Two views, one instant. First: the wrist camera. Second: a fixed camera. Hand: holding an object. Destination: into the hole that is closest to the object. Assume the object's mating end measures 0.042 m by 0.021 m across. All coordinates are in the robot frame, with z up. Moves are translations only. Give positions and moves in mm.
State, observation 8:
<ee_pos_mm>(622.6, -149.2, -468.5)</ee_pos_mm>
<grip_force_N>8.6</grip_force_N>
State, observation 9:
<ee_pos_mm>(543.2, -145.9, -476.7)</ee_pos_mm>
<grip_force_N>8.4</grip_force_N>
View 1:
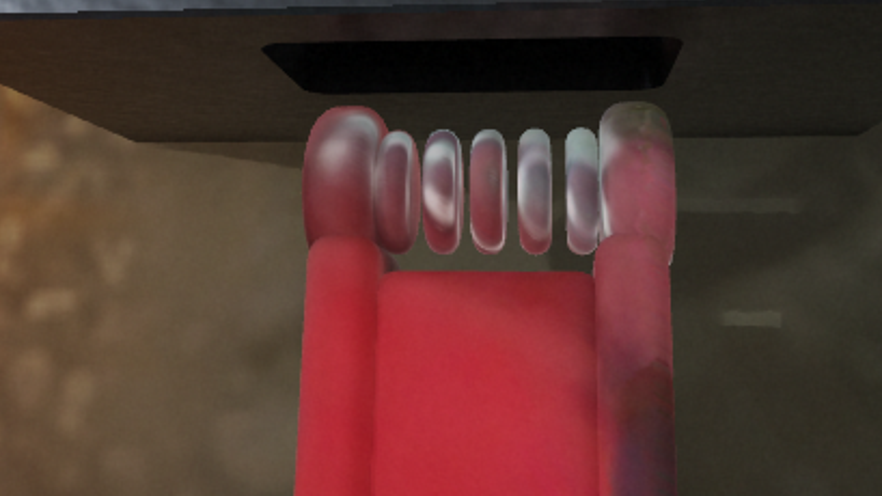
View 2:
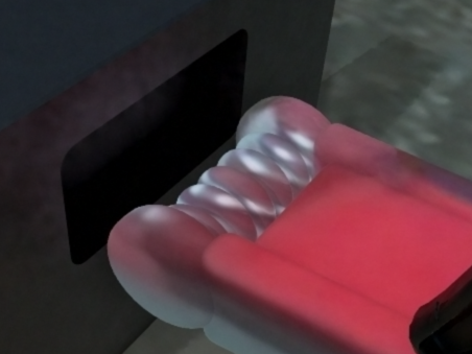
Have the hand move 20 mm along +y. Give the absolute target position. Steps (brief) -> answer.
Now at (543.2, -145.9, -476.7)
Move by (0.0, 20.0, 0.0)
x: 543.2 + 0.0 = 543.2
y: -145.9 + 20.0 = -125.9
z: -476.7 + 0.0 = -476.7
So: (543.2, -125.9, -476.7)
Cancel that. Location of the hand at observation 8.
(622.6, -149.2, -468.5)
